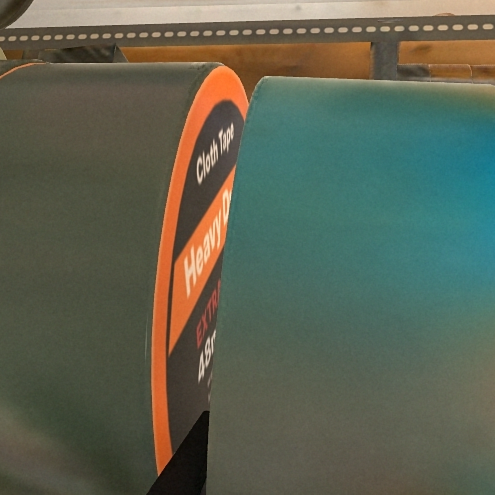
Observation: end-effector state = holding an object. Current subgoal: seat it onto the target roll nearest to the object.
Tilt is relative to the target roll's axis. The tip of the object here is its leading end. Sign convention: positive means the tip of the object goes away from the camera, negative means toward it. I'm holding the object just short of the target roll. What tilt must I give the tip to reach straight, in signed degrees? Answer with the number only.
5
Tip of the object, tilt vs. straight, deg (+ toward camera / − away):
5°
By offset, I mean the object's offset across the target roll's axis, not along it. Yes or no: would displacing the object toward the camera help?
No
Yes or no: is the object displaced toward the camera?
Yes
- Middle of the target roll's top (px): [225, 296]
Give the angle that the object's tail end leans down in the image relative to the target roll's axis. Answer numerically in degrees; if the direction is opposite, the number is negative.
+1
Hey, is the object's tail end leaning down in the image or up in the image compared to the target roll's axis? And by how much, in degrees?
Down, 1°
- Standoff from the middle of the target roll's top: 9.0 mm
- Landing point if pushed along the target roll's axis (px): [213, 330]
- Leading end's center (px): [248, 333]
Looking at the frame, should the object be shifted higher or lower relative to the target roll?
Higher
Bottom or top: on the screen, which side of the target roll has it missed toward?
bottom
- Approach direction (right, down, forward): [-0.98, -0.04, 0.21]
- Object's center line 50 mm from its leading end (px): [454, 352]
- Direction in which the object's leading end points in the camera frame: [-0.99, -0.07, 0.13]
